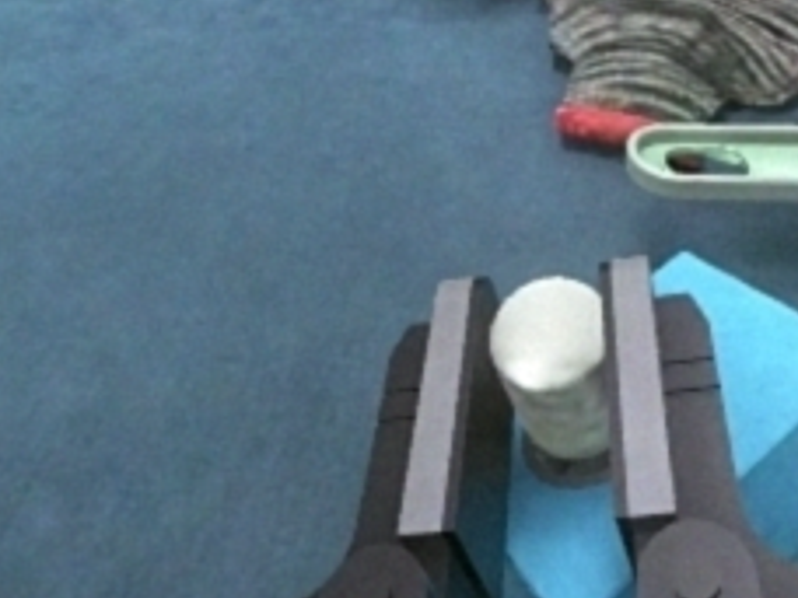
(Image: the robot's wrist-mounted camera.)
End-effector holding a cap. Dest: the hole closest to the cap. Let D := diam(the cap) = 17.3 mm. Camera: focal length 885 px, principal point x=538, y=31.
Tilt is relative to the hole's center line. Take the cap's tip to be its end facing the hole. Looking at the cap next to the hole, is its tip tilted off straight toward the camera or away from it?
Its tip is tilted off away from the camera.

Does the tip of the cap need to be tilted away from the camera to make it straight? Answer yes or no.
no
